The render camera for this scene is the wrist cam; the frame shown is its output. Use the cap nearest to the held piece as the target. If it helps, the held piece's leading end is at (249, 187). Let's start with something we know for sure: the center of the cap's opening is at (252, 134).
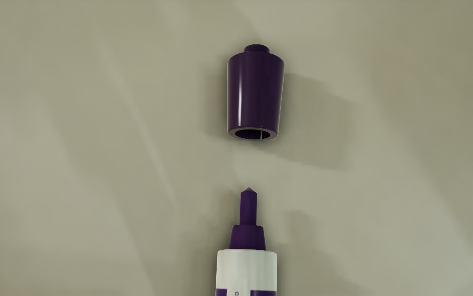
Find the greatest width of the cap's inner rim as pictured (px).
36
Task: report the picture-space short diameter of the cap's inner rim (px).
10
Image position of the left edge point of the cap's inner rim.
(234, 133)
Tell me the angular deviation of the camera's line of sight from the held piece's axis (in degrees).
75
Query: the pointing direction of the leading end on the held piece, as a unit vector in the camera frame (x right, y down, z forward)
[0.04, -0.93, 0.35]
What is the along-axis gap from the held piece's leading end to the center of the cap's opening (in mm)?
16.7
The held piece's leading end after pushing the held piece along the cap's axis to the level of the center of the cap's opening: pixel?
(251, 134)
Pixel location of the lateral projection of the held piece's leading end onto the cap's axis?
(250, 187)
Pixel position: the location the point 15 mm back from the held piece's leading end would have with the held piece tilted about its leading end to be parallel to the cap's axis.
(246, 237)
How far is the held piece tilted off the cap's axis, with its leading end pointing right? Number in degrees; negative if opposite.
-1
